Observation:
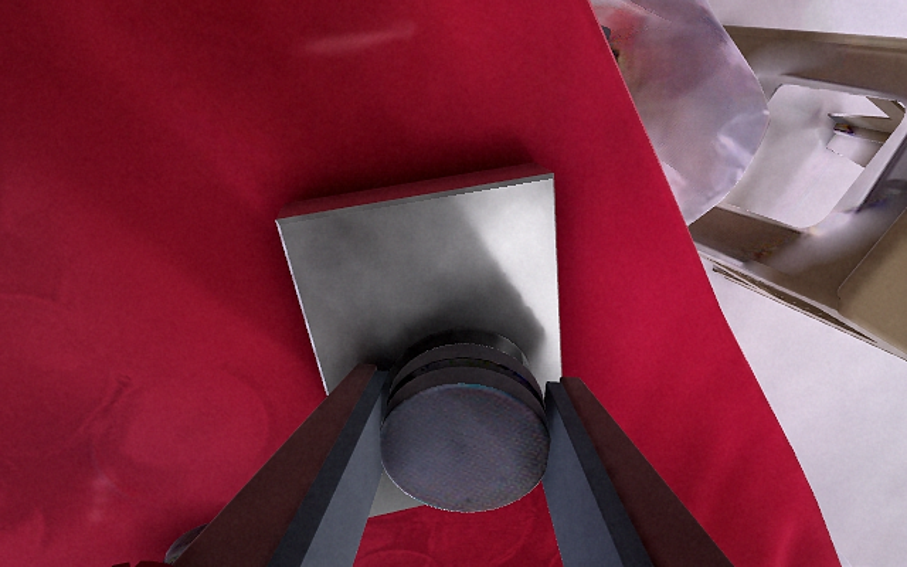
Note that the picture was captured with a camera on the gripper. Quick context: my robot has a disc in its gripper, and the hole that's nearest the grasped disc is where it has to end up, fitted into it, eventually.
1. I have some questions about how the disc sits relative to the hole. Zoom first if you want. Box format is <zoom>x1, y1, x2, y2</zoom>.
<zoom>340, 287, 620, 567</zoom>
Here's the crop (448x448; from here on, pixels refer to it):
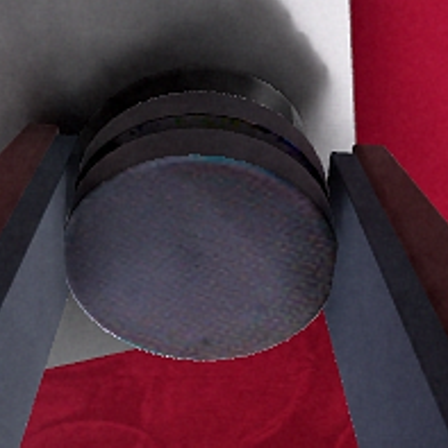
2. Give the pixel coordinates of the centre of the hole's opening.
[190, 173]
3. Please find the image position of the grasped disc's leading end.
[201, 193]
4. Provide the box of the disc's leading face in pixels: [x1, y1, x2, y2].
[77, 90, 326, 284]
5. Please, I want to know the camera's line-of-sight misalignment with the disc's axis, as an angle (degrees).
41
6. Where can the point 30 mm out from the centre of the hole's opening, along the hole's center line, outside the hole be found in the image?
[239, 345]
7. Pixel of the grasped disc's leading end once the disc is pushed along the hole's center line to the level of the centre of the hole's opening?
[193, 168]
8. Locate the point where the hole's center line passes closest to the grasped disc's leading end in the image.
[198, 198]
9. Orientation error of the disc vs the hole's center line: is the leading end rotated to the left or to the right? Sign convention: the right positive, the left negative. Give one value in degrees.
12
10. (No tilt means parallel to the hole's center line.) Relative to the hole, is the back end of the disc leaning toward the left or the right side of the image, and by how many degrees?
Toward the left side, 12 degrees
